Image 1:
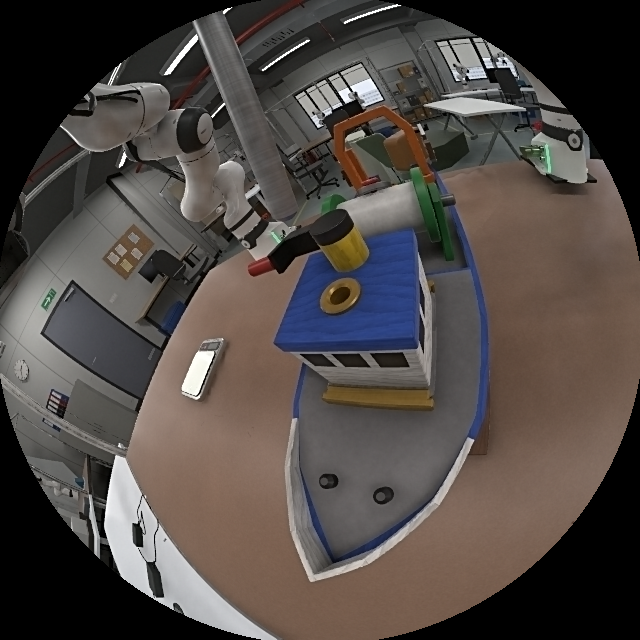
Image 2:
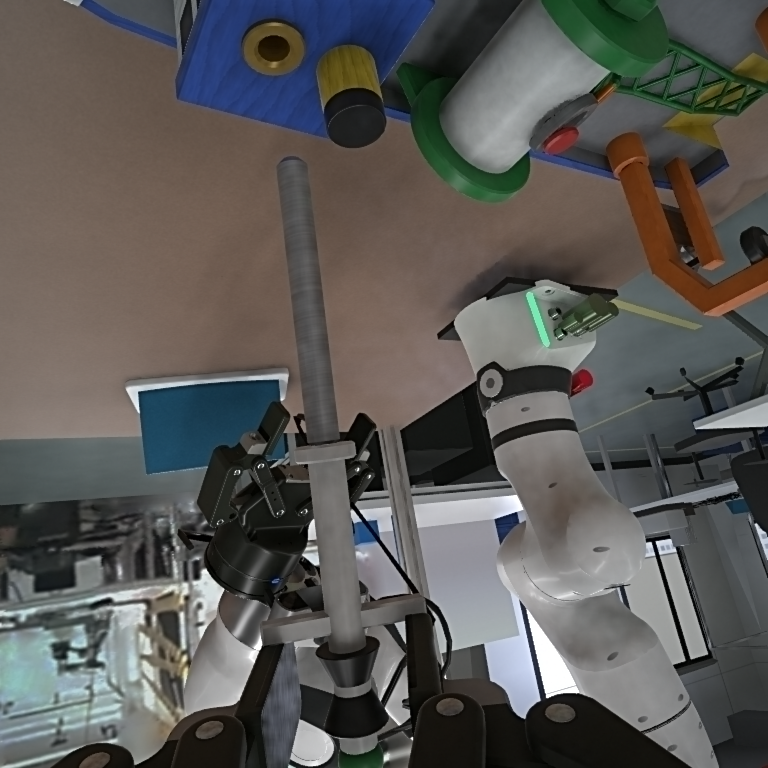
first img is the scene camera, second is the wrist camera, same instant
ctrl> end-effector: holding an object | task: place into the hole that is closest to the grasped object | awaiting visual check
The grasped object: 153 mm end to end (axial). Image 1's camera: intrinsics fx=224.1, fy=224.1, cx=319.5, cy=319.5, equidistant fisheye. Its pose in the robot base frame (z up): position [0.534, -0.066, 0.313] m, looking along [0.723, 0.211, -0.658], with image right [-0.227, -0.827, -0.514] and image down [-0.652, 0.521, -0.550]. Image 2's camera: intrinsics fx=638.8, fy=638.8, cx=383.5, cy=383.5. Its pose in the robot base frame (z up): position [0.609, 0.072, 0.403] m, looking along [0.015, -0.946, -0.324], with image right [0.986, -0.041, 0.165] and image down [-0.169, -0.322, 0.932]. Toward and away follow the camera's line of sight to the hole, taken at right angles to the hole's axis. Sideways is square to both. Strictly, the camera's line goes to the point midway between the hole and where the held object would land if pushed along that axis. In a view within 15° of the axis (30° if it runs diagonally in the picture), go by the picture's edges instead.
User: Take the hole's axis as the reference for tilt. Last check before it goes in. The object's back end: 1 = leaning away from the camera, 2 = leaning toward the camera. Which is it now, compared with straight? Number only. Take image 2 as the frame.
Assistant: 1
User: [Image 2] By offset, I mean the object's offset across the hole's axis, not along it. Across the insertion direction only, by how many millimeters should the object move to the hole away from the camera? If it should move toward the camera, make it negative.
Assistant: -2 mm
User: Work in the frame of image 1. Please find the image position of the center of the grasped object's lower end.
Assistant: (287, 217)
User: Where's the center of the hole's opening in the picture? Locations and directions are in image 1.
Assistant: (338, 293)
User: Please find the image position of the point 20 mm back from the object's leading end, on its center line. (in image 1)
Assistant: (262, 154)
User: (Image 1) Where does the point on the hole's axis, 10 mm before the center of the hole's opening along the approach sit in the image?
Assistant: (325, 275)
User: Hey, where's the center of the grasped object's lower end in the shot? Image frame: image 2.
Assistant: (291, 159)
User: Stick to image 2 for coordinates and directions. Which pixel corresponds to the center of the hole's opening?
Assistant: (274, 51)
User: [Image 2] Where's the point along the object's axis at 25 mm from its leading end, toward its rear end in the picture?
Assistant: (302, 256)
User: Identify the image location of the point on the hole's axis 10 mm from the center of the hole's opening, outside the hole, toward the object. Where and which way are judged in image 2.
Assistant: (278, 80)
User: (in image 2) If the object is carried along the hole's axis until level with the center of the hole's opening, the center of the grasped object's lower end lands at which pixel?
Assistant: (276, 56)
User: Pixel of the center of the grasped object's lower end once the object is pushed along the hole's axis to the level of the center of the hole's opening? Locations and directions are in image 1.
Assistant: (342, 291)
